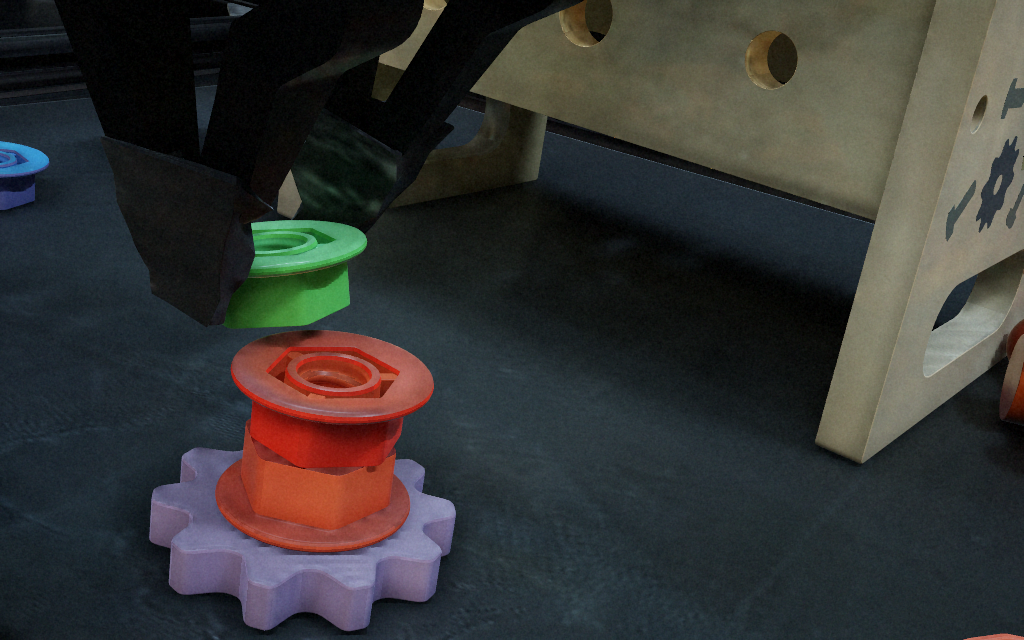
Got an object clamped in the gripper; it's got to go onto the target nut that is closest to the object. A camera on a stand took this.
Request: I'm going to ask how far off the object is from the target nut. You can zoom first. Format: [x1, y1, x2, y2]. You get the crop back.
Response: [0, 0, 570, 570]
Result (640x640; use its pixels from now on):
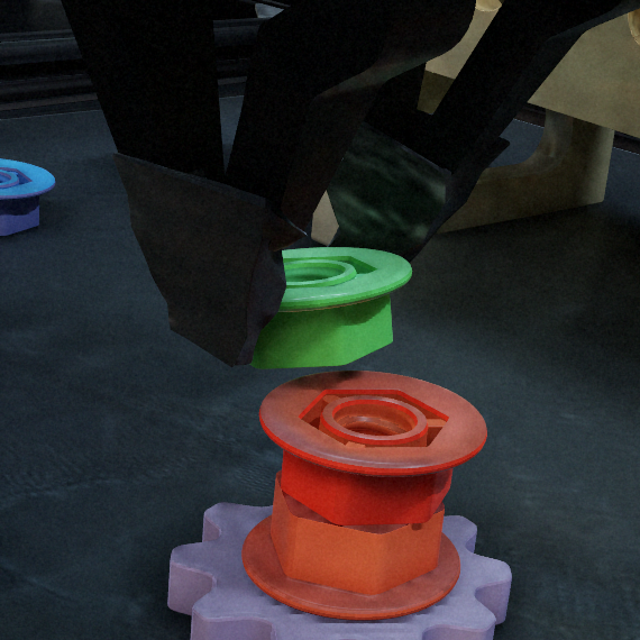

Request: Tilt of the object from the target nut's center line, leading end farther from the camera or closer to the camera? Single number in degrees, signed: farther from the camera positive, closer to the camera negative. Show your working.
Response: If it were straight, the object would be seen about 68° from end-on
It's seen about 73° from end-on
Its tail end leans 73 - 68 = 5° farther from the camera, so its leading end points closer to the camera
=> -5

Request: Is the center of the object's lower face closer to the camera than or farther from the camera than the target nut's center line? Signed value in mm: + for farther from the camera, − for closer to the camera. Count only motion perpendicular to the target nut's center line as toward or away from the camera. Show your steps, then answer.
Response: Leading end at (311, 345), target nut at (375, 413)
Gap along the axis ≈ 2.5 mm
Pushed straight on, it lands at (310, 359)
Its miss has a component of 47.2 px farther from the camera
Scale that way ≈ 2.52 px/mm
Offset = 47.2 / 2.52 = 18.7 mm
=> 18.7

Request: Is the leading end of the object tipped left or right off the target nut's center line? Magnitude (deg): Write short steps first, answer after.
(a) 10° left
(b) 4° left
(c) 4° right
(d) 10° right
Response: Leading end at (311, 345)
10 mm back along its center line: (305, 286)
If it were straight, that would be at (316, 288)
The difference has a component of 11.3 px left
At about 6.29 px/mm, that's 11.3 / 6.29 = 1.8 mm
Its tail end leans asin(1.8 / 10) = 10° that way, so its leading end points right
=> d

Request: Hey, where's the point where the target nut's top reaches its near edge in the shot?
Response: (373, 464)

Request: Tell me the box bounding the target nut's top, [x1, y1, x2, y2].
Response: [260, 368, 487, 465]

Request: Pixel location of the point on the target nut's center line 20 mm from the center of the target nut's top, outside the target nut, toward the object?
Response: (389, 291)

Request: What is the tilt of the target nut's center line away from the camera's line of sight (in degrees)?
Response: 65°

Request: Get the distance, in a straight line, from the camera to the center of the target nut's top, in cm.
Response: 21.5 cm
